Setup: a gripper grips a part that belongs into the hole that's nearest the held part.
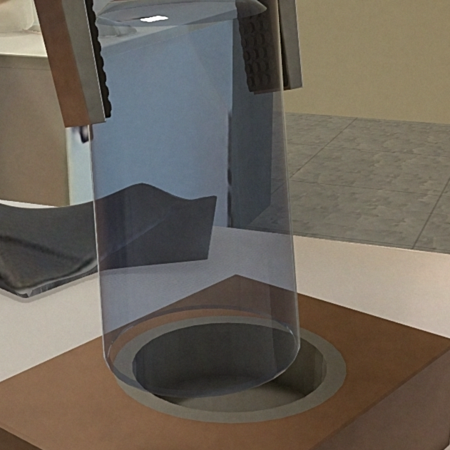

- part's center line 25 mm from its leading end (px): (197, 277)
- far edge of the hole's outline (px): (228, 322)
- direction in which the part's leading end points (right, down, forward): [0.06, 0.92, 0.39]

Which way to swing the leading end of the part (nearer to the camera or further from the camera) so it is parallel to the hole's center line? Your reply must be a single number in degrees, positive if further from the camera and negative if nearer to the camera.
-1.2

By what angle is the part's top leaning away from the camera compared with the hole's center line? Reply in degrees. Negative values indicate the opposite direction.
-1.2
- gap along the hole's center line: 7.5 mm
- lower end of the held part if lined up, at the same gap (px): (229, 342)

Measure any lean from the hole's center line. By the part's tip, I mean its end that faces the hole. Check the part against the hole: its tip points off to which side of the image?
Right

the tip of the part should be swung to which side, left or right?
left

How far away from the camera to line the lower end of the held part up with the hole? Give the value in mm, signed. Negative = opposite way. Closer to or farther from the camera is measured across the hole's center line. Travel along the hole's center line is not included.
4.8
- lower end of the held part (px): (202, 349)
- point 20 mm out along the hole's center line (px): (229, 307)
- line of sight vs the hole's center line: 62.9°
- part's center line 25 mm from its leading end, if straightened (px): (201, 276)
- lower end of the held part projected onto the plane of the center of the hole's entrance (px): (202, 369)
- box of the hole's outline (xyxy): [132, 322, 326, 412]
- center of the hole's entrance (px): (229, 363)
